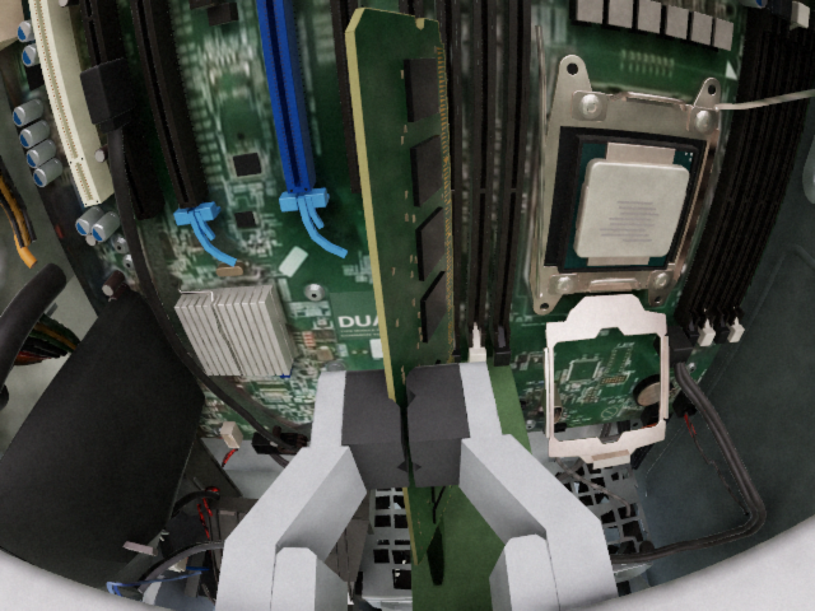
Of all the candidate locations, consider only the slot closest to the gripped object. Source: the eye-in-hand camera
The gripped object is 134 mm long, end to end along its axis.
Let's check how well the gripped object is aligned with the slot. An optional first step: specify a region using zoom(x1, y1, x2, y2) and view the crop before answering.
zoom(250, 171, 690, 611)
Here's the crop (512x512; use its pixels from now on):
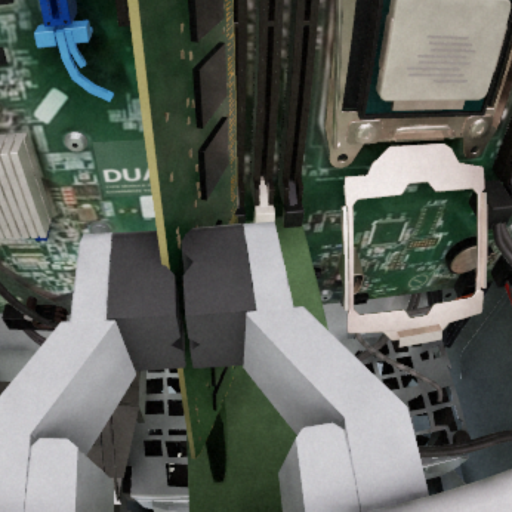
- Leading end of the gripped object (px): (215, 415)
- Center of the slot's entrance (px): (215, 425)
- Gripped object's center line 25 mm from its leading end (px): (213, 369)
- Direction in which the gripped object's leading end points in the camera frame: [0.07, 0.84, 0.54]
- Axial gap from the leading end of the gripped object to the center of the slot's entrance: 8 mm
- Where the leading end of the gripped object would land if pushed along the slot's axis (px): (215, 425)
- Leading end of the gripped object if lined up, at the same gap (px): (215, 416)
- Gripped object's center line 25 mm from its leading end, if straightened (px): (215, 380)
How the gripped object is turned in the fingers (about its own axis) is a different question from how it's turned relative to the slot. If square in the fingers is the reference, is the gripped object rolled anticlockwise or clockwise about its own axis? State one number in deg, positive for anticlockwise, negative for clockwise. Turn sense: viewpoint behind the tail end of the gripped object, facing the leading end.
-24
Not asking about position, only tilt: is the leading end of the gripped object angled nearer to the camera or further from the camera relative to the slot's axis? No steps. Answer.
Nearer
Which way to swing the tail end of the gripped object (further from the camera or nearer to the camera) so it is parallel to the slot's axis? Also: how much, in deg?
7° nearer
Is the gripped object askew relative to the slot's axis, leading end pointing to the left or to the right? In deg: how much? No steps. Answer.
1° right
